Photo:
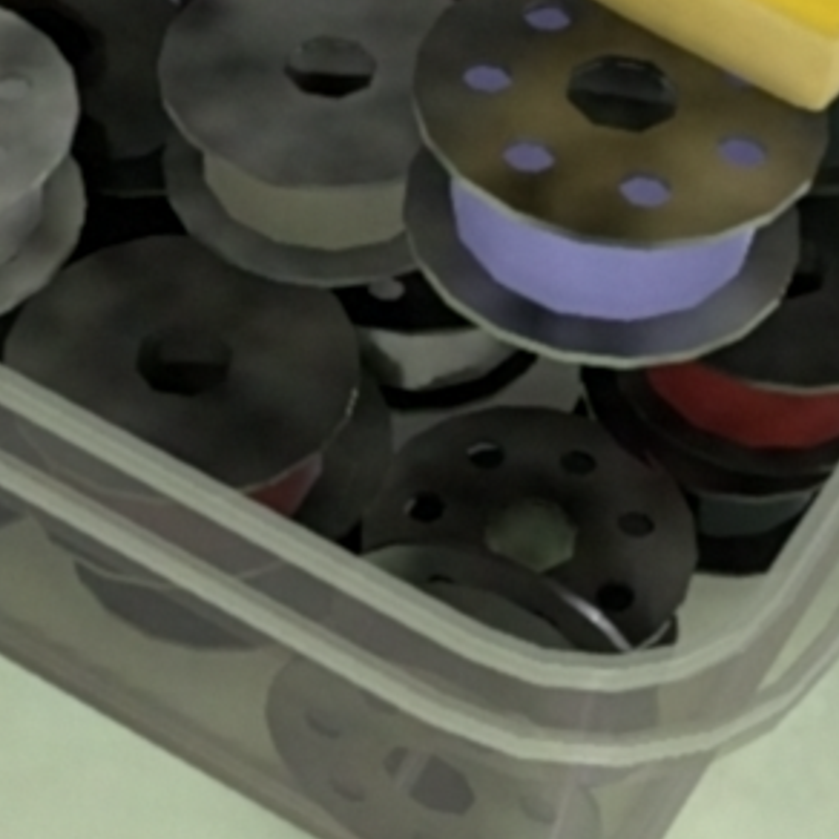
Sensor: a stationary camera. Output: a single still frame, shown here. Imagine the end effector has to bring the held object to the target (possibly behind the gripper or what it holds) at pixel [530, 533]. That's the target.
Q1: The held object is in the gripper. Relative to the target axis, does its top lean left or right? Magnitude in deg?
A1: 0°
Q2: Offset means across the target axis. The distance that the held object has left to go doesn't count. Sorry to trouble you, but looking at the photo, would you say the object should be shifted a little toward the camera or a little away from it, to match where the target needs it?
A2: away
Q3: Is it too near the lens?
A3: Yes
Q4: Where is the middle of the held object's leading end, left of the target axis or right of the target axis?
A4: Right
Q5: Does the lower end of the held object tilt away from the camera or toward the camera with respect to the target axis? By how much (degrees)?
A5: Toward, 1°
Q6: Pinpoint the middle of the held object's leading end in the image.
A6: (601, 218)
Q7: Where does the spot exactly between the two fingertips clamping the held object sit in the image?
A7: (727, 34)
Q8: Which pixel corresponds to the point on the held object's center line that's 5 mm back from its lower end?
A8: (613, 148)
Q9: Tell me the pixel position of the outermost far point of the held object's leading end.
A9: (621, 88)
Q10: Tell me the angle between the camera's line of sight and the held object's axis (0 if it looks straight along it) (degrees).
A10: 46°
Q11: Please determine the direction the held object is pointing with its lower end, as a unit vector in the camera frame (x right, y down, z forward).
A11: [-0.13, 0.68, 0.72]
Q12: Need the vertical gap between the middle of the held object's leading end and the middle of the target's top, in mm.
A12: 29 mm
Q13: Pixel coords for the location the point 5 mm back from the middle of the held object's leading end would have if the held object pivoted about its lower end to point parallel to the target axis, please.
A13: (612, 149)
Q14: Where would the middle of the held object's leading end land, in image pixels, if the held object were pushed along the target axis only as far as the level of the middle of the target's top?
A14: (548, 550)
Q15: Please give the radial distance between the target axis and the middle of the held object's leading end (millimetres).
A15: 2 mm
